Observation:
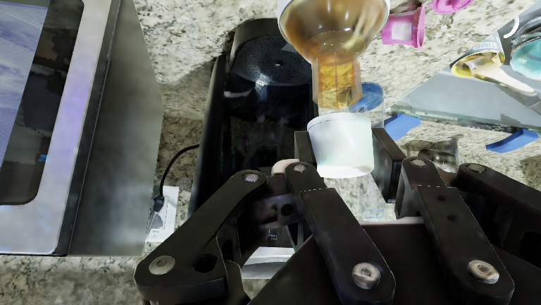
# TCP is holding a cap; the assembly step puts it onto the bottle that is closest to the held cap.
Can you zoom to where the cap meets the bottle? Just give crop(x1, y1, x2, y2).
crop(260, 20, 430, 190)
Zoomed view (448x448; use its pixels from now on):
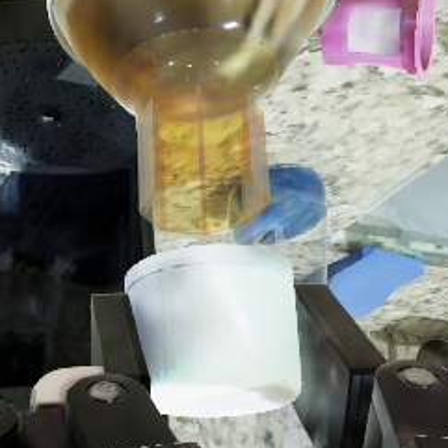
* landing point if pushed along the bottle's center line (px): (202, 189)
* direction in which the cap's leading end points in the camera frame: [0.03, -0.95, 0.30]
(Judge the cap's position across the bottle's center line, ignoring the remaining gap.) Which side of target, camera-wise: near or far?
Near.
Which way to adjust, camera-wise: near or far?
Far.
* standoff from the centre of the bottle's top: 19.0 mm
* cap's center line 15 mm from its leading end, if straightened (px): (210, 350)
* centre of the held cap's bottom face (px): (206, 276)
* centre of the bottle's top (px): (203, 207)
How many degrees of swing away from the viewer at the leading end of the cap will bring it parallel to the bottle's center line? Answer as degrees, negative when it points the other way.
0.7
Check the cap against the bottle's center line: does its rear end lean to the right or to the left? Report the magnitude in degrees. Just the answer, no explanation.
0.4 degrees left
